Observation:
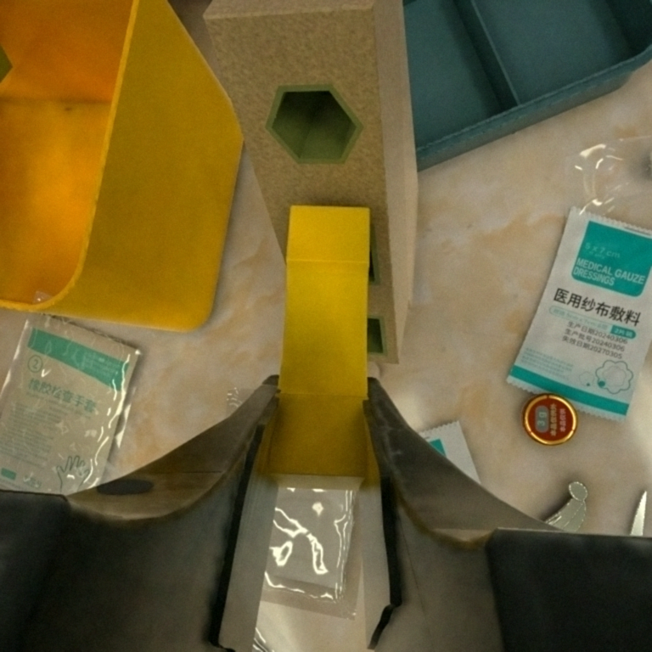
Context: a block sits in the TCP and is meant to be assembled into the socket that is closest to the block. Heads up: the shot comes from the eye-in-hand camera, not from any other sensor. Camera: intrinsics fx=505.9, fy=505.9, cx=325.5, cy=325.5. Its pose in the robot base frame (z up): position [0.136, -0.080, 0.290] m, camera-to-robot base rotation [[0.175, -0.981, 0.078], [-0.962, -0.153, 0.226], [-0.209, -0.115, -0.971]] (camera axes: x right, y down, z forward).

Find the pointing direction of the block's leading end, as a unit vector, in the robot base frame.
[0.93, 0.20, -0.31]

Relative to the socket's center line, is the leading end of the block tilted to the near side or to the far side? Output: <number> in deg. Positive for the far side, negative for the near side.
-6

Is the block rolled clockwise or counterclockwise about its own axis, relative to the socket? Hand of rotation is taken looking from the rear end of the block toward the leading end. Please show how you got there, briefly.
Across its leading end, its midline runs from (293, 230) to (366, 232)
Matched to the socket, that would run from (294, 234) to (366, 228)
So it's rolled about 10° clockwise
=> clockwise

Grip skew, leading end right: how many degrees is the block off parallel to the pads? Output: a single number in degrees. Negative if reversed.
-1

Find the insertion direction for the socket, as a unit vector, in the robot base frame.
[0.89, 0.05, -0.46]

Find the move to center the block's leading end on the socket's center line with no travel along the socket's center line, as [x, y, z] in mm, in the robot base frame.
[-8.2, -0.1, -15.7]

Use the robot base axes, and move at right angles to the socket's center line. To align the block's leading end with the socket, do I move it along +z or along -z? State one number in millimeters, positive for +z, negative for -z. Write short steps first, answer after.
Move right ≈ 4.8 mm, along [-0.08, -0.96, -0.26]
Move to the far side ≈ 17.1 mm, along [-0.46, 0.27, -0.85]
z: 4.8 × -0.26 + 17.1 × -0.85 = -15.8 mm
=> -15.8

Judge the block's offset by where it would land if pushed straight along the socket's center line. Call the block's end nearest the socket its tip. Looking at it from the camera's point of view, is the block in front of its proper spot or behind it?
front

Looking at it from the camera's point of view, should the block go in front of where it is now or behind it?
behind
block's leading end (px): (329, 231)
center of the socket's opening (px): (338, 255)
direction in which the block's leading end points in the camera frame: [0.04, -0.91, 0.42]
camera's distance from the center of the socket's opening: 17.9 cm
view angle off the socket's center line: 50°
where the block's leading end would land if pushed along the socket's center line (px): (333, 218)
